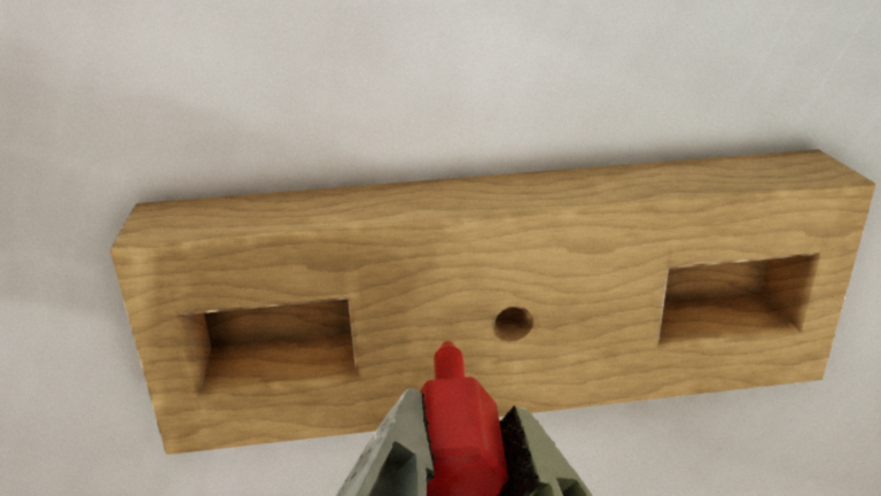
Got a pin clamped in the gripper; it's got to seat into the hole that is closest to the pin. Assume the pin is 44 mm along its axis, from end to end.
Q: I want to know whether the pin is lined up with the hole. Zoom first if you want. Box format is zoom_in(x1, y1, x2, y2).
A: zoom_in(300, 170, 610, 480)
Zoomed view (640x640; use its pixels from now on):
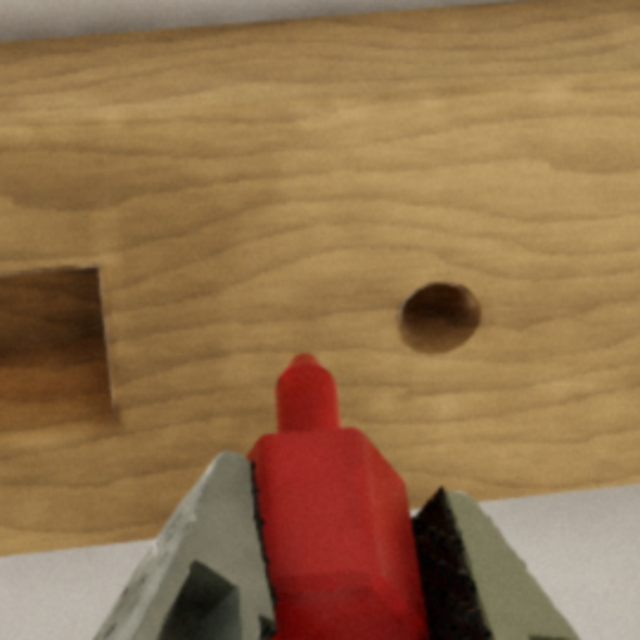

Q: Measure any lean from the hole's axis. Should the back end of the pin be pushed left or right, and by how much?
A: Right, 5°

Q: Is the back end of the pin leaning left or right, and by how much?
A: Left, 5°

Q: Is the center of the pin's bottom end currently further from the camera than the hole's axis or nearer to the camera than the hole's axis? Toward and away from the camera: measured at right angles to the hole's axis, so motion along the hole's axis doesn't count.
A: nearer

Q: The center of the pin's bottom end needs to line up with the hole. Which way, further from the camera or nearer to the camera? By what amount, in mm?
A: further, 10 mm
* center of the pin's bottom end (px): [303, 363]
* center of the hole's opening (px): [438, 318]
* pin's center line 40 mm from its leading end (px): [324, 619]
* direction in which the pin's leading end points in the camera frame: [-0.04, -0.47, 0.88]
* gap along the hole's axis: 14 mm
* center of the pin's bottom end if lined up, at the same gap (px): [464, 385]
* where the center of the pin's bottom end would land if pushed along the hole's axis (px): [287, 295]
